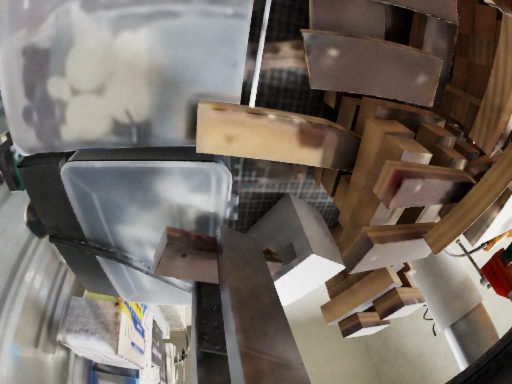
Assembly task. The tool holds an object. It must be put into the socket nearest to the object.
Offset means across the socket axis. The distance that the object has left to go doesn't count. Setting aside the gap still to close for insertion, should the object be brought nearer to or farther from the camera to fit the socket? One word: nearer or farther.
farther

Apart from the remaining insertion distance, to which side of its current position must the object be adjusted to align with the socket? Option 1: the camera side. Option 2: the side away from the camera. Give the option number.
2

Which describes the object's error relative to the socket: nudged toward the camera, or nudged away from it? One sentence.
It's nudged toward the camera.

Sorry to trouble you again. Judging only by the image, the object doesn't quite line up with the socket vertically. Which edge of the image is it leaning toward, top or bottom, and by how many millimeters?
Bottom, 8.6 mm

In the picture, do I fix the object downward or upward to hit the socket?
Fix it upward in the picture.

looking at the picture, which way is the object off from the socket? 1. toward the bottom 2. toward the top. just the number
1

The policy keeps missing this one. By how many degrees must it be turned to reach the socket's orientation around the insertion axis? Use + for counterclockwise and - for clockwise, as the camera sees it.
-11°

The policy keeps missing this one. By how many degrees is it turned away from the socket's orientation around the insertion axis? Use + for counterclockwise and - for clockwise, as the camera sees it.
11°

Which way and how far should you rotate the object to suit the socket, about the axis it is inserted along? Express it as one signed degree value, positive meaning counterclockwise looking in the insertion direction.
-11°

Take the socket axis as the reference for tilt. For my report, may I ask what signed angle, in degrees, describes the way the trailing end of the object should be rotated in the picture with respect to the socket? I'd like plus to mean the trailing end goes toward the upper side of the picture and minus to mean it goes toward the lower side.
+8°
